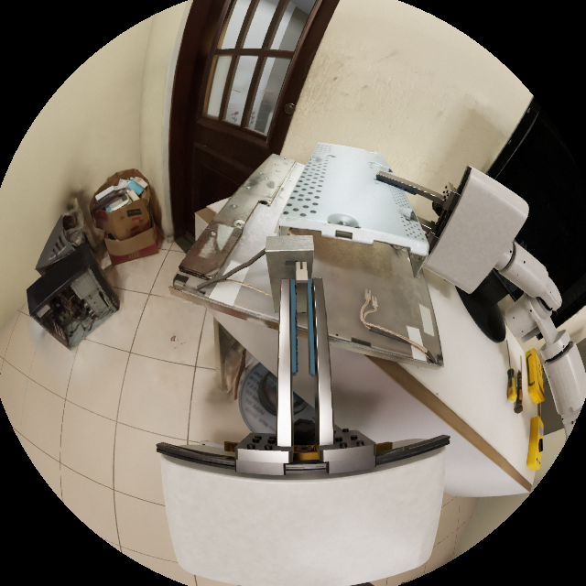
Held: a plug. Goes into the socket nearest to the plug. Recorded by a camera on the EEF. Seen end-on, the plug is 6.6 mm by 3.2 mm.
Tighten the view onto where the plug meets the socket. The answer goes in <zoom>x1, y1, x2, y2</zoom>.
<zoom>250, 220, 350, 320</zoom>
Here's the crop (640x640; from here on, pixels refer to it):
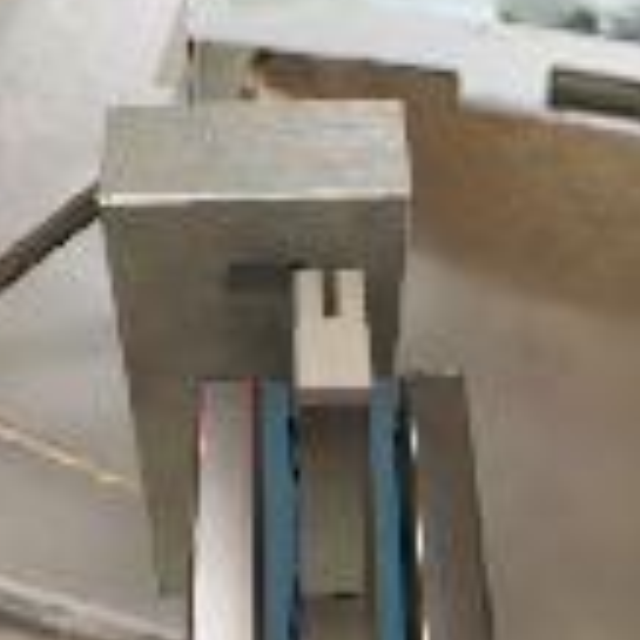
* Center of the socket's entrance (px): [265, 276]
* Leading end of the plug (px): [328, 278]
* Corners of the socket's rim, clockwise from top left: [224, 262], [305, 260], [305, 290], [226, 292]
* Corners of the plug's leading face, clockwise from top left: [295, 269], [362, 267], [361, 288], [295, 289]
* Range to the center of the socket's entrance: 13.0 cm
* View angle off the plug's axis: 53°
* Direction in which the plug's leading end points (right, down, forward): [-0.02, -0.87, 0.49]
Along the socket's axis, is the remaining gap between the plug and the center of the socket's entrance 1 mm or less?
Yes
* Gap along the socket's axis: 0.7 mm
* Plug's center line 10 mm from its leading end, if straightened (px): [333, 361]
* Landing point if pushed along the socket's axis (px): [328, 273]
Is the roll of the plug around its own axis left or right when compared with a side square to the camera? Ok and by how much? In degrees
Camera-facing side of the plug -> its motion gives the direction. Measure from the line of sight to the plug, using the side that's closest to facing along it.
Can't tell exactly from this view: somewhere between 22° left and 8° right. I'd look again from closer, or from another side.
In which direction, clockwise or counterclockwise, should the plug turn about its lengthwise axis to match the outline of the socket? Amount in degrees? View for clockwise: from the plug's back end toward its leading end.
Can't tell exactly from this view: probably between 10° clockwise and 19° counterclockwise. A closer look or another angle would help.
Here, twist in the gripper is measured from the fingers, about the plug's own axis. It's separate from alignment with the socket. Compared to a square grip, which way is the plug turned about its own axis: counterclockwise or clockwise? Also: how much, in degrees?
Can't tell exactly from this view: probably between 23° clockwise and 6° counterclockwise. I'd look again from closer, or from another side.
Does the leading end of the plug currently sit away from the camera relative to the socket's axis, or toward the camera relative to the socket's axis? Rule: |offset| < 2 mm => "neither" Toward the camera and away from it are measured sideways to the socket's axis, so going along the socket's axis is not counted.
neither
